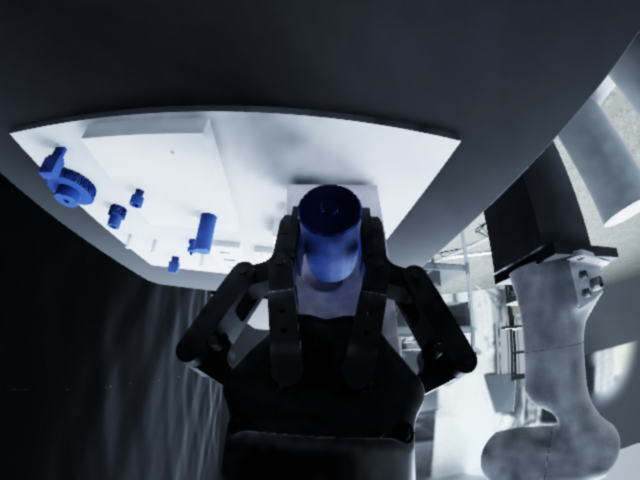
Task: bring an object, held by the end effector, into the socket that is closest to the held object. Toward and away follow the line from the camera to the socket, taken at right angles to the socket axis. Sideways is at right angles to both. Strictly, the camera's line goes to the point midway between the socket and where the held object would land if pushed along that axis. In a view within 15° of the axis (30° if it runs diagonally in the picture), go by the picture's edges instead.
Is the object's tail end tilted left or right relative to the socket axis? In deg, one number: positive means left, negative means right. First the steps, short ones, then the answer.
Leading end at x=331, y=260
50 mm back along its center line: x=330, y=219
If it were straight, that would be at x=344, y=229
The difference has a component of 16.9 px left
At about 1.9 px/mm, that's 16.9 / 1.9 = 8.9 mm
Its tail end leans asin(8.9 / 50) = 10° that way, so its leading end points right
Answer: 10
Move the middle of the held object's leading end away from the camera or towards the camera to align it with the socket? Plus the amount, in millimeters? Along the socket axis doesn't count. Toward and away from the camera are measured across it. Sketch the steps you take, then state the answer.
Leading end at x=331, y=260, socket at x=324, y=268
Gap along the axis ≈ 5.5 mm
Pushed straight in, it lands at x=330, y=262
Its miss has a component of 7.1 px away from the camera
Scale that way ≈ 1.36 px/mm
Offset = 7.1 / 1.36 = 5.2 mm
Answer: 5.2 mm towards
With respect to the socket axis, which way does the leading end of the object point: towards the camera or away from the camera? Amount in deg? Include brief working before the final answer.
Leading end at x=331, y=260
50 mm back along its center line: x=330, y=219
If it were straight, that would be at x=344, y=229
The difference has a component of 5.8 px away from the camera
At about 1.69 px/mm, that's 5.8 / 1.69 = 3.4 mm
Its tail end leans asin(3.4 / 50) = 4° that way, so its leading end points towards the camera
Answer: 4° towards
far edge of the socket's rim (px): x=332, y=247
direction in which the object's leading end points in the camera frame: [0.05, 0.50, 0.87]
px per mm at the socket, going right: 1.4
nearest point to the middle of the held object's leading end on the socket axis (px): x=325, y=265
